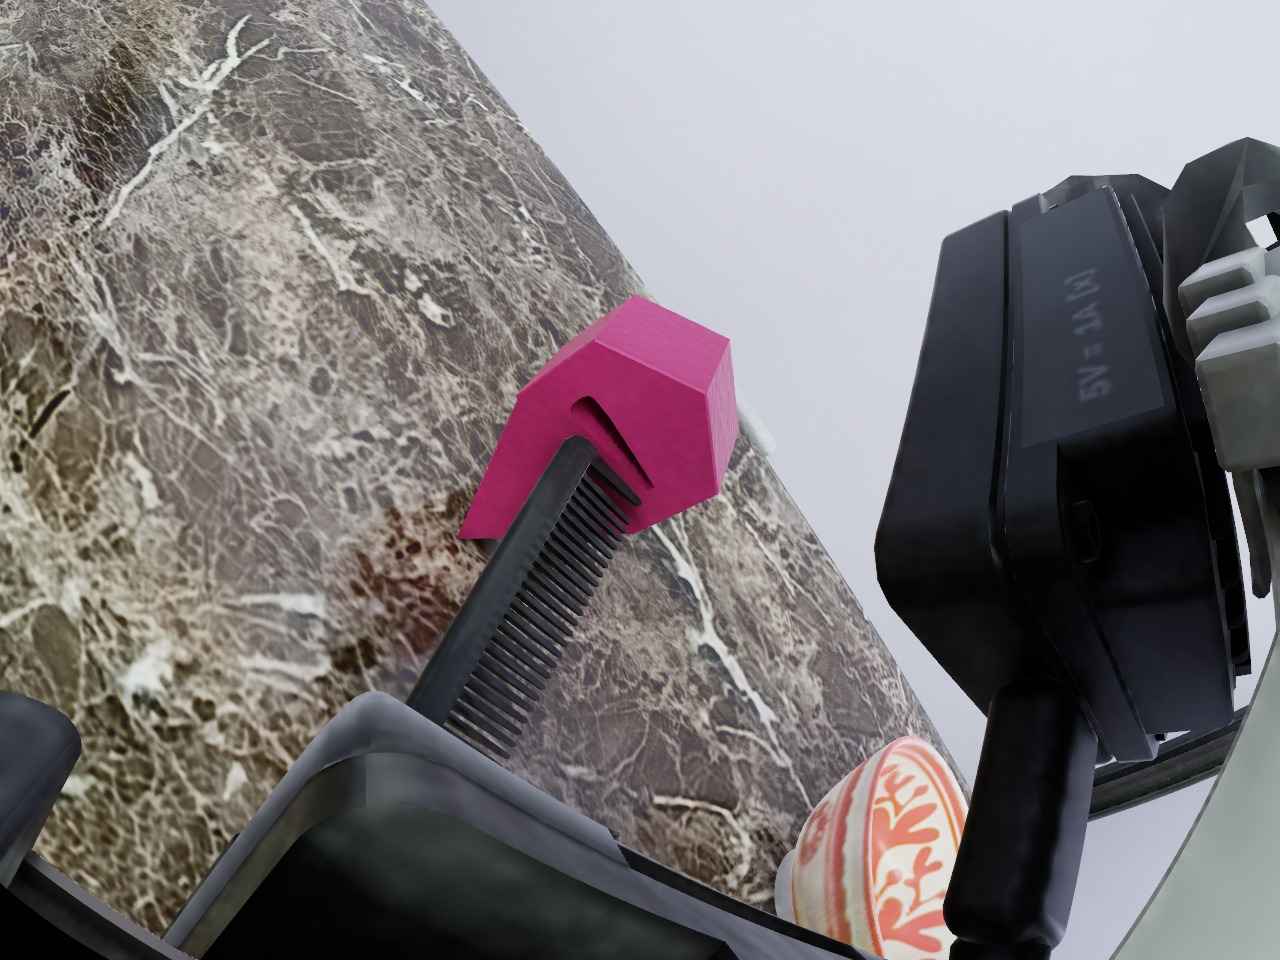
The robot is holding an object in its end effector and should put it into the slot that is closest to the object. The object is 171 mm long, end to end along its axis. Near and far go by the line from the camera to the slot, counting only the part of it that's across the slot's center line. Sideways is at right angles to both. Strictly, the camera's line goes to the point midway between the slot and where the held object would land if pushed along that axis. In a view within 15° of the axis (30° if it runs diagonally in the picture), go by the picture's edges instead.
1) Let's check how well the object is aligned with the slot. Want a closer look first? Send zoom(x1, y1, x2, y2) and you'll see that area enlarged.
zoom(320, 350, 870, 900)
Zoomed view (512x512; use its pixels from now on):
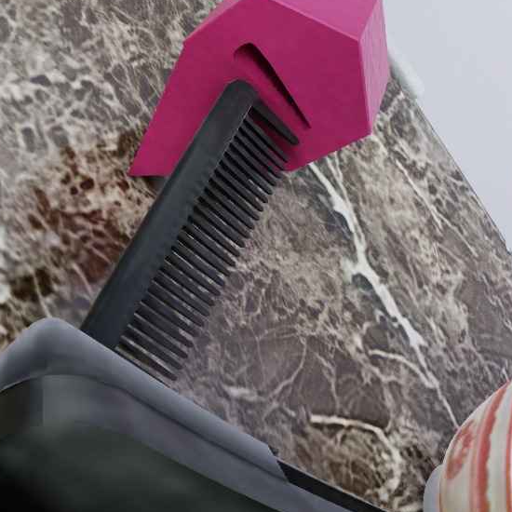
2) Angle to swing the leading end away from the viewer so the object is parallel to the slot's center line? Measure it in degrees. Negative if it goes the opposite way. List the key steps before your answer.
Leading end at x=268, y=109
50 mm back along its center line: x=180, y=274
If it were straight, that would be at x=188, y=248
The difference has a component of 32.1 px away from the viewer
At about 2.78 px/mm, that's 32.1 / 2.78 = 11.5 mm
Its tail end leans asin(11.5 / 50) = 13° that way, so its leading end points toward the viewer
=> 13
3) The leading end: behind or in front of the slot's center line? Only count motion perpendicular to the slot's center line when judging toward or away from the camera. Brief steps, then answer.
Leading end at x=268, y=109, slot at x=275, y=88
Gap along the axis ≈ 6.9 mm
Pushed straight in, it lands at x=276, y=95
Its miss has a component of 4.8 px away from the viewer
Scale that way ≈ 3.04 px/mm
Offset = 4.8 / 3.04 = 1.6 mm
=> Behind
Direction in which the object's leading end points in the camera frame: [0.35, -0.71, 0.62]
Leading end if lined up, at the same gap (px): x=266, y=102
